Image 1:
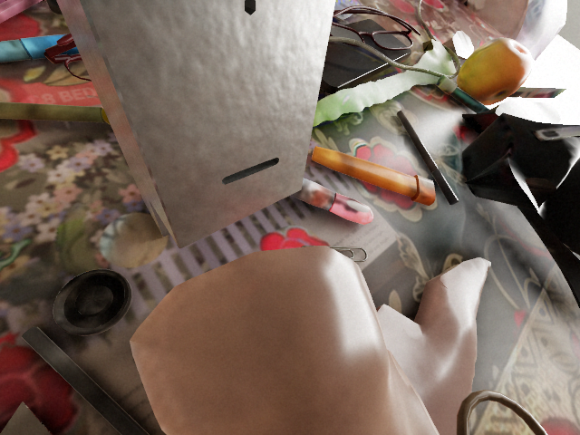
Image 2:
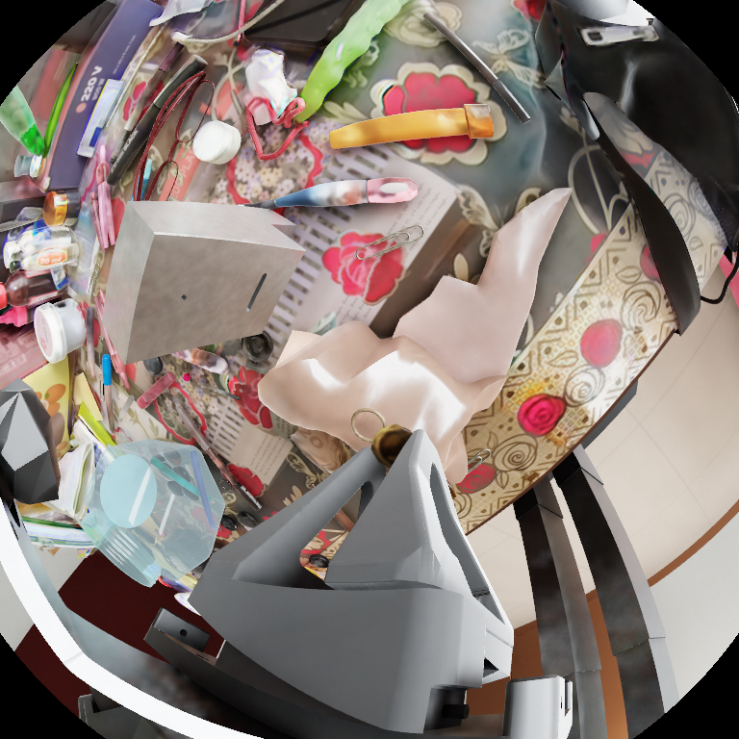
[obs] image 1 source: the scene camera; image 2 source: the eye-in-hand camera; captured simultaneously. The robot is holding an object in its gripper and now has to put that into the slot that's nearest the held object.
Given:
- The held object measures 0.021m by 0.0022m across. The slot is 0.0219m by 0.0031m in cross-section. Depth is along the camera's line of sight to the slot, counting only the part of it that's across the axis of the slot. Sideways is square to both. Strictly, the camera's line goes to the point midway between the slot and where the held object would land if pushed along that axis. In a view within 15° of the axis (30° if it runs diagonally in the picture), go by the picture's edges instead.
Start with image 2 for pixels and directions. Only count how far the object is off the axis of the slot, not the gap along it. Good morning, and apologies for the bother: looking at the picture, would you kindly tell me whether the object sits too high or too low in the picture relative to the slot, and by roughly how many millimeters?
Too low, by 9.2 mm
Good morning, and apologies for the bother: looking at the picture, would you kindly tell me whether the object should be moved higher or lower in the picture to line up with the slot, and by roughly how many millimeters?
Higher, by 9.2 mm
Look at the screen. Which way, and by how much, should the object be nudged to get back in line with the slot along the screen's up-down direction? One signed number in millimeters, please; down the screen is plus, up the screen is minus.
-9.2 mm
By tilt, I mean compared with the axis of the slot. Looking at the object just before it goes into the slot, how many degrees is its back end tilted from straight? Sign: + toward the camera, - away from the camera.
-4°
